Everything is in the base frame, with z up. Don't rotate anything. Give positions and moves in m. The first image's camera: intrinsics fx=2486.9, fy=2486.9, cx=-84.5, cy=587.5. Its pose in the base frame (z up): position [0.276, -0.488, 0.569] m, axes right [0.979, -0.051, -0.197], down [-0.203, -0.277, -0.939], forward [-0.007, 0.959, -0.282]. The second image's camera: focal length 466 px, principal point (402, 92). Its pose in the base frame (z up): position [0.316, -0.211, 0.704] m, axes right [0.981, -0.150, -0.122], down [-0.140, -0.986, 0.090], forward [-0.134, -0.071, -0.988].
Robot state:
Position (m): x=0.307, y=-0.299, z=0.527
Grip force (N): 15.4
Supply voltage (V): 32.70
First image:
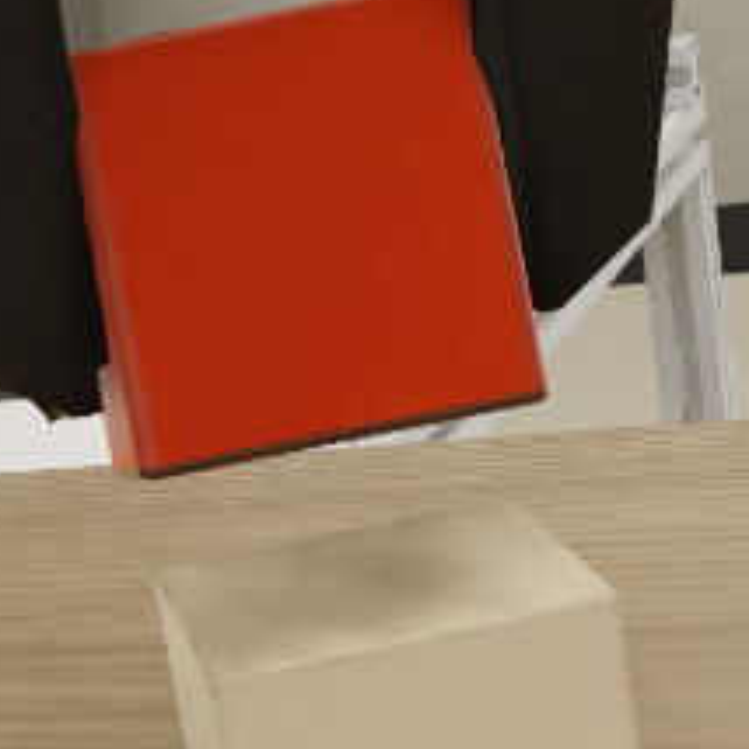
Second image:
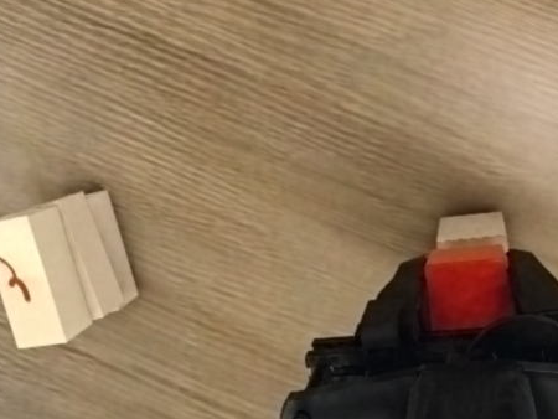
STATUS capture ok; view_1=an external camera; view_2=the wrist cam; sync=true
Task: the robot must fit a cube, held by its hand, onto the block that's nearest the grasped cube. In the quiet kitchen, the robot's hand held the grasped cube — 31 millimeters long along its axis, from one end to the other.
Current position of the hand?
x=0.307, y=-0.299, z=0.527

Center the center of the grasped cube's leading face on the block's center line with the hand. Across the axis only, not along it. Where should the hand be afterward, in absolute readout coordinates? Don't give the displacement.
x=0.309, y=-0.299, z=0.527

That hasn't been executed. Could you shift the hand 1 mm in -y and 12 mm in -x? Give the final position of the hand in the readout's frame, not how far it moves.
x=0.295, y=-0.300, z=0.527

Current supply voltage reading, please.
32.70 V
